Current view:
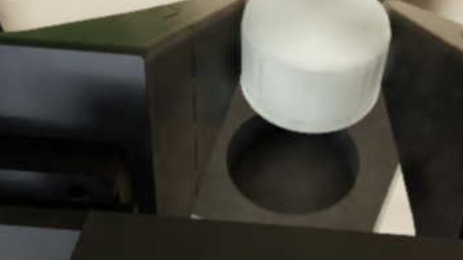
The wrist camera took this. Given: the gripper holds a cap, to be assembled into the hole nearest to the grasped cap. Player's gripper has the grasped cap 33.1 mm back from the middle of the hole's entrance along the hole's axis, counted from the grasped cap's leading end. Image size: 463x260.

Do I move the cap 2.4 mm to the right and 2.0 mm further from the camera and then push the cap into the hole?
Not yet. That move goes the wrong way. Move the cap 2.4 mm to the left and 2.0 mm further from the camera. Then slide it straight in.
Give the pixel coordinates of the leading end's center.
[310, 79]
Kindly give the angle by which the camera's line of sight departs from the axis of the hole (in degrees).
37
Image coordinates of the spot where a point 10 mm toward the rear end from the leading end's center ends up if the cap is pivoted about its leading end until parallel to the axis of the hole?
[313, 48]
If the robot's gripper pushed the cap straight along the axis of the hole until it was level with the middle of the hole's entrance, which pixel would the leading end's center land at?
[301, 163]
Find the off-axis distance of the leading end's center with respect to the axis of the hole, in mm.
3.1
